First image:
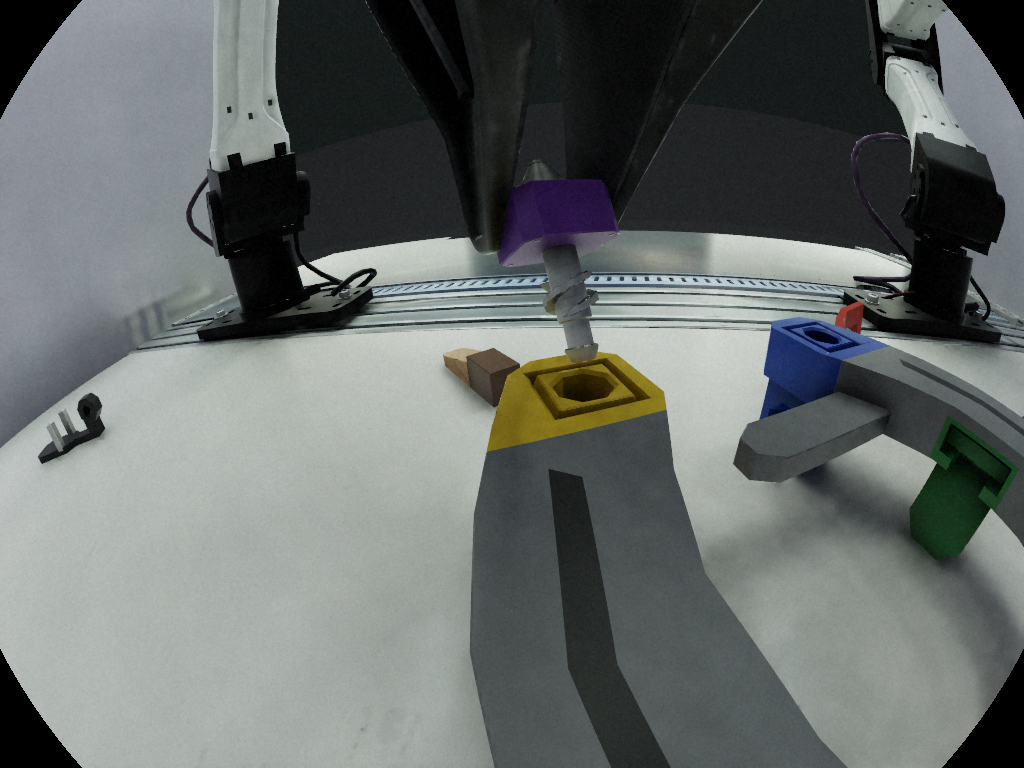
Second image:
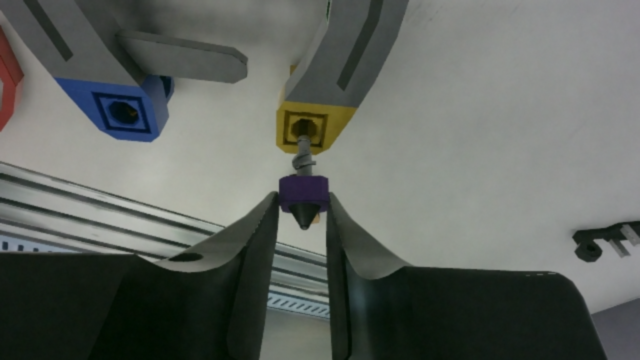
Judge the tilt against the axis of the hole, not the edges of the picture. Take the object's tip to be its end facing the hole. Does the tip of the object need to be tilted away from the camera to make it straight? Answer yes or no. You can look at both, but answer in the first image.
yes
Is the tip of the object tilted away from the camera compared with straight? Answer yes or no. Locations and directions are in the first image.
no
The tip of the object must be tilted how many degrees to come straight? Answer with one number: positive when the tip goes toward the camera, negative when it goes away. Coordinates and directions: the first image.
-22°
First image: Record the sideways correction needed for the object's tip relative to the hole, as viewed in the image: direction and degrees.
Left, 11°
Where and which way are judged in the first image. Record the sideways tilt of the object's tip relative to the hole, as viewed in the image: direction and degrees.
Right, 11°
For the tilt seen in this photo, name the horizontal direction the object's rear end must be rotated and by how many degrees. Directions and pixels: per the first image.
Right, 11°
